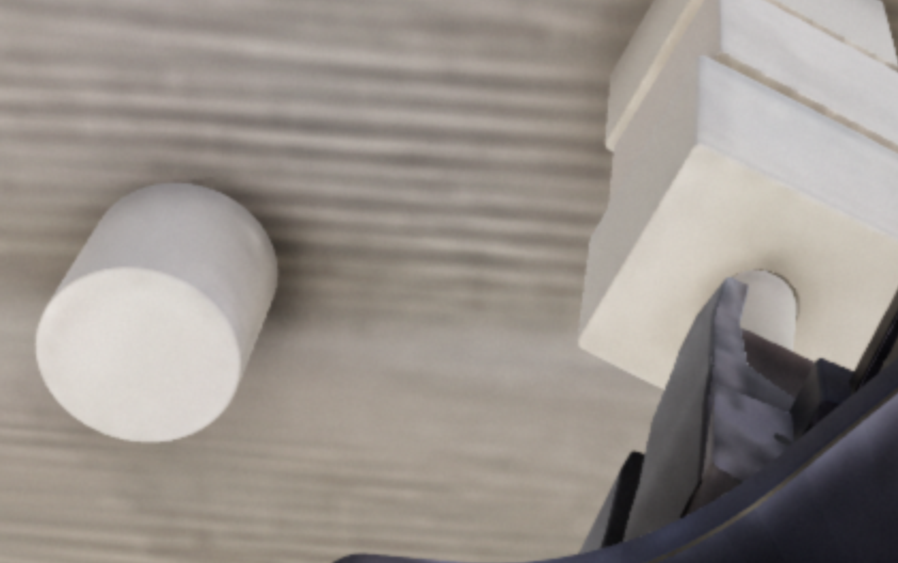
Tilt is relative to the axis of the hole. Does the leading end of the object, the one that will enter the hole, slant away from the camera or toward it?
away
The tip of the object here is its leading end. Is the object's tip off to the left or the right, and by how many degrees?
The right, 4°
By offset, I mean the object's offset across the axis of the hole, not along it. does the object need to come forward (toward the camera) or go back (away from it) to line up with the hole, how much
back, 2.5 mm
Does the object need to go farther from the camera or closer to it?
Farther from the camera, by 2.5 mm.
